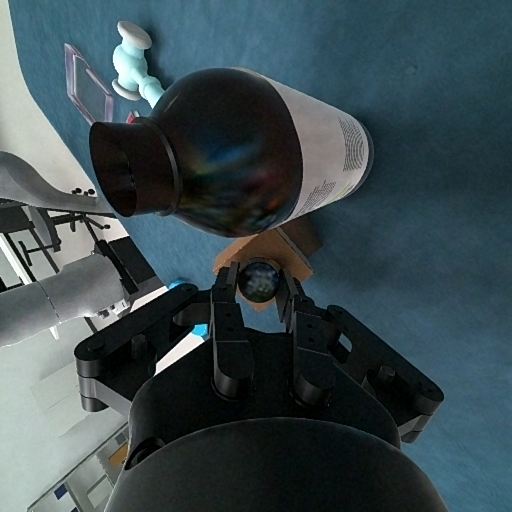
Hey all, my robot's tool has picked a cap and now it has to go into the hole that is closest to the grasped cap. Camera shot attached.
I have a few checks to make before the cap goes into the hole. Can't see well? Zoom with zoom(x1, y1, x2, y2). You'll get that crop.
zoom(220, 230, 320, 330)
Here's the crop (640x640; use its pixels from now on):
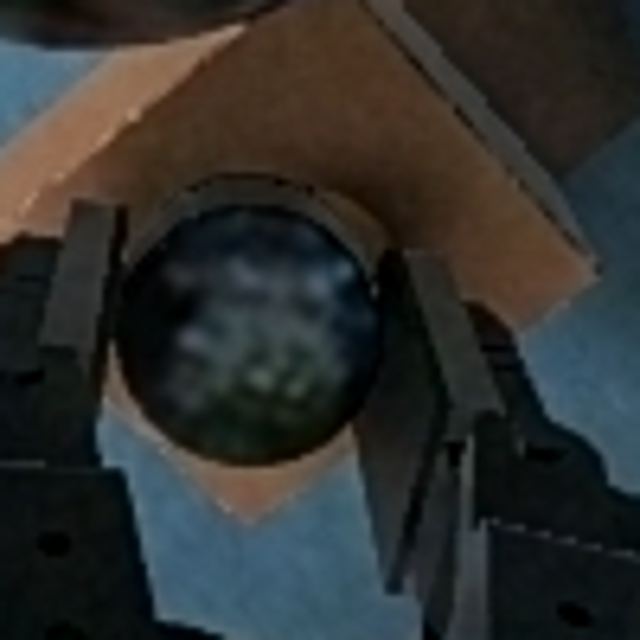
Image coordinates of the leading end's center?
x=243, y=295
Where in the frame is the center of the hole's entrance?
x=274, y=307
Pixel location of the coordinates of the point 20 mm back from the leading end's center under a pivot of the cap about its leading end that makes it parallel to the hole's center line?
x=252, y=391
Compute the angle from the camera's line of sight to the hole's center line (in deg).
32°
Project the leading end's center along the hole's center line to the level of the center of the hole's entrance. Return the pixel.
x=241, y=271
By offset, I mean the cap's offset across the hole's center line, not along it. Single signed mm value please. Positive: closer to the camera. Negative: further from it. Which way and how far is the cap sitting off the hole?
5.6
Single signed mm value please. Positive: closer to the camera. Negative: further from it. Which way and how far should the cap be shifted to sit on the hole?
-5.6
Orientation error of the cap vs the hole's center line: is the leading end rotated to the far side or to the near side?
far side
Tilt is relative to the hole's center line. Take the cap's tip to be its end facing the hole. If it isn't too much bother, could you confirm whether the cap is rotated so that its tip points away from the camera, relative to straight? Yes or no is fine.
Yes
